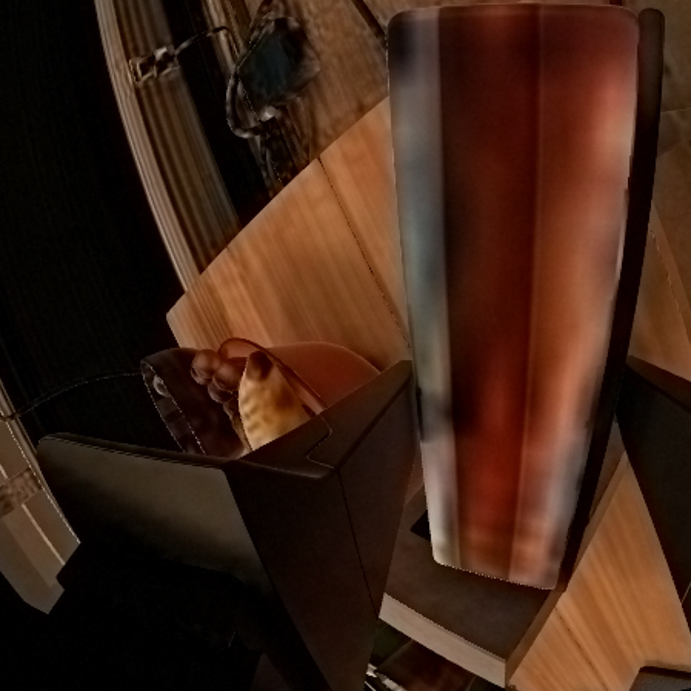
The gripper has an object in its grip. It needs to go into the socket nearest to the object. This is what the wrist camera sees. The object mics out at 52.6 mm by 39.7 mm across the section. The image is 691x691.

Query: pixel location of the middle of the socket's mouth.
x=504, y=501
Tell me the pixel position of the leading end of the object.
x=520, y=514
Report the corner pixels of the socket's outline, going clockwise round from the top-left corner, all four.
x=492, y=434, x=590, y=470, x=521, y=586, x=408, y=530
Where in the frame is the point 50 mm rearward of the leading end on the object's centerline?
x=531, y=398
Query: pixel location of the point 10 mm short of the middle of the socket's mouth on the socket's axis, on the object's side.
x=505, y=483
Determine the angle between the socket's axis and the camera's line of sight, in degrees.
38.3 degrees
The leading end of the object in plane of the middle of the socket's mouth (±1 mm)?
No
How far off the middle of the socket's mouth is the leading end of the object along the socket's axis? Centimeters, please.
0.77 cm
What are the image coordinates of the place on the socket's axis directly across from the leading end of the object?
x=505, y=487
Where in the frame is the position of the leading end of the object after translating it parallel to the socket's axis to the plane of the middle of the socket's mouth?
x=520, y=527
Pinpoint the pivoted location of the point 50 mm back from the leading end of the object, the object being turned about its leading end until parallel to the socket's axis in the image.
x=526, y=396
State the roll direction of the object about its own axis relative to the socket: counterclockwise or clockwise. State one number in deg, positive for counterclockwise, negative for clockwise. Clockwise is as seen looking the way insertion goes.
14.0
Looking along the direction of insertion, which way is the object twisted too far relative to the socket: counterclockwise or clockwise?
counterclockwise
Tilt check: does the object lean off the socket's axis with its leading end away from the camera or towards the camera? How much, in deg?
Away, 1.0 degrees
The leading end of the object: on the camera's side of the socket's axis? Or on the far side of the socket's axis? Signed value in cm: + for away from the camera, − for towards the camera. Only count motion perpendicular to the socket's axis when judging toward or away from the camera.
-1.15
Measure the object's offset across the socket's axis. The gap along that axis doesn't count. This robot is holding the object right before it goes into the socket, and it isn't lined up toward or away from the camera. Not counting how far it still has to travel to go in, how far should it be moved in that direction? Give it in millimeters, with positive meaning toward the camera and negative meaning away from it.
-11.5 mm
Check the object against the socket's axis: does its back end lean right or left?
Right
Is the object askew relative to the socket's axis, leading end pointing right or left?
Left
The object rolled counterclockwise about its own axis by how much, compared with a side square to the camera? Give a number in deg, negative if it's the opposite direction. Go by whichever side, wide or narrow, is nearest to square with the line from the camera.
-9.2
